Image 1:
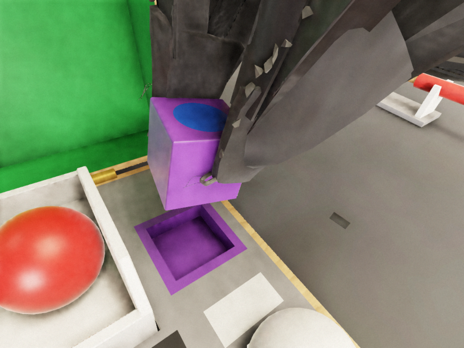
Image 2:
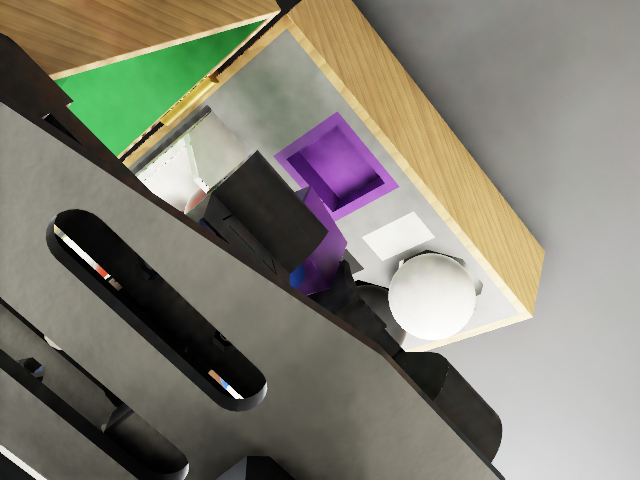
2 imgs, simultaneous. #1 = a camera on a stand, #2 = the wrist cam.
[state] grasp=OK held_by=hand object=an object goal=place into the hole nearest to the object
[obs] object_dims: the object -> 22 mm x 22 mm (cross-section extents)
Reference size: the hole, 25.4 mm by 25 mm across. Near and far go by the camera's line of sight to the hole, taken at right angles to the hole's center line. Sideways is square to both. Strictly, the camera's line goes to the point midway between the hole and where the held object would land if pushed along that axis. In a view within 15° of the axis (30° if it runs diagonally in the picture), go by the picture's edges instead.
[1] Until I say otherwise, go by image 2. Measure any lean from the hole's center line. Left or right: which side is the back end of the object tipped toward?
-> Right

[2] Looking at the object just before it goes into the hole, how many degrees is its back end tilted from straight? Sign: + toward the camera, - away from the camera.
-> +7°

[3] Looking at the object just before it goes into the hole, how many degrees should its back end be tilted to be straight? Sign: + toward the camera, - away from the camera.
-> -7°

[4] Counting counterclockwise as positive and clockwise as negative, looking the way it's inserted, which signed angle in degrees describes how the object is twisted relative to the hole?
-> -10°
